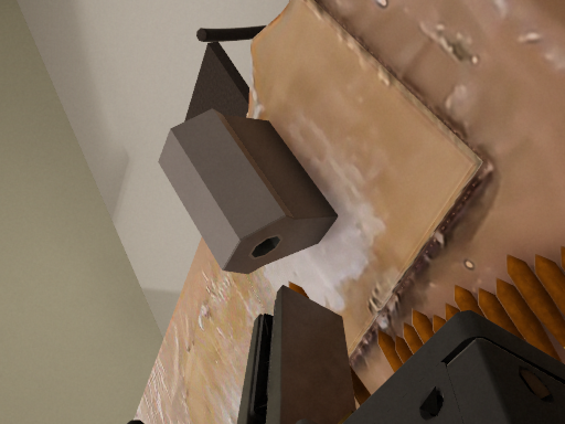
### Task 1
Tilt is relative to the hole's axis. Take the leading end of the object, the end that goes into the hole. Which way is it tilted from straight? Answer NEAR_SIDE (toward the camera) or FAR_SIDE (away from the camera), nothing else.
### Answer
NEAR_SIDE

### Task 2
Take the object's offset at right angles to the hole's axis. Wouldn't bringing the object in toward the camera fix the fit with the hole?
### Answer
Yes

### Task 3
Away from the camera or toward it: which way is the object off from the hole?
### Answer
away

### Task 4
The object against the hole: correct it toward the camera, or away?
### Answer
toward the camera
